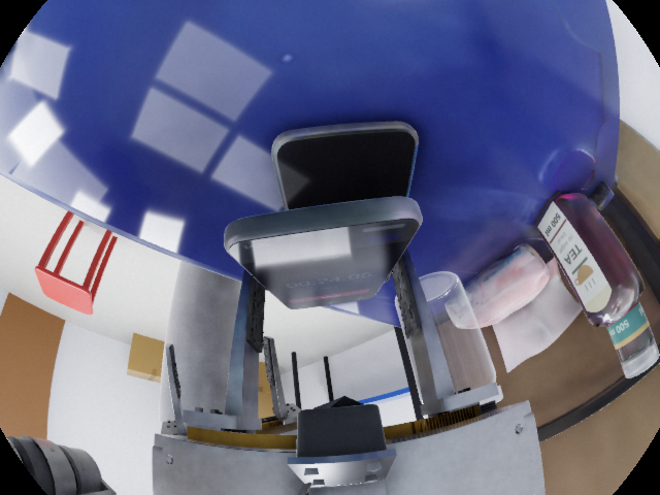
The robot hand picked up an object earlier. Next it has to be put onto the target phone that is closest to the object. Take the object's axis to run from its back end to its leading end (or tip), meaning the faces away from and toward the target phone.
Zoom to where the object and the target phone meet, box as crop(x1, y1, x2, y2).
crop(130, 0, 520, 390)
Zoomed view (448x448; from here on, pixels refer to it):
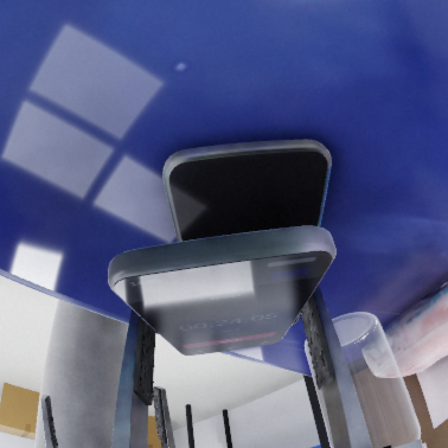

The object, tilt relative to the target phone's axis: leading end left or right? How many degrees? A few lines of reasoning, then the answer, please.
Leading end at (227, 309)
10 mm back along its center line: (229, 327)
If it were straight, that would be at (229, 325)
The difference has a component of 0.6 px left
At about 1.91 px/mm, that's 0.6 / 1.91 = 0.3 mm
Its back end leans asin(0.3 / 10) = 2° that way, so its leading end points right
So: right, 2°

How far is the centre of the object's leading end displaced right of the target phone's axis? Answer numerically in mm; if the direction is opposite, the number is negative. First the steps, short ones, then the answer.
Leading end at (227, 309), target phone at (251, 270)
Gap along the axis ≈ 29.1 mm
Pushed straight on, it lands at (220, 269)
Its miss has a component of 30.3 px left
Scale that way ≈ 1.65 px/mm
Offset = 30.3 / 1.65 = 18.4 mm
So: -18.4

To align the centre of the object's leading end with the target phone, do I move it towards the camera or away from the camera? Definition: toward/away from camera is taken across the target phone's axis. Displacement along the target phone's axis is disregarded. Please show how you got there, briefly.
Leading end at (227, 309), target phone at (251, 270)
Gap along the axis ≈ 29.1 mm
Pushed straight on, it lands at (220, 269)
Its miss has a component of 7.4 px towards the camera
Scale that way ≈ 1.09 px/mm
Offset = 7.4 / 1.09 = 6.8 mm
So: away

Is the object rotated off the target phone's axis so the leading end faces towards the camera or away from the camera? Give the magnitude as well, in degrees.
towards, 16°

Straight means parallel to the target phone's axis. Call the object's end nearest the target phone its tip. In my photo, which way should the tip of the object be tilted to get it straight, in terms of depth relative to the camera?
Away from the camera

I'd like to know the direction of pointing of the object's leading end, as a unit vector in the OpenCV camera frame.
[-0.14, -0.91, 0.38]
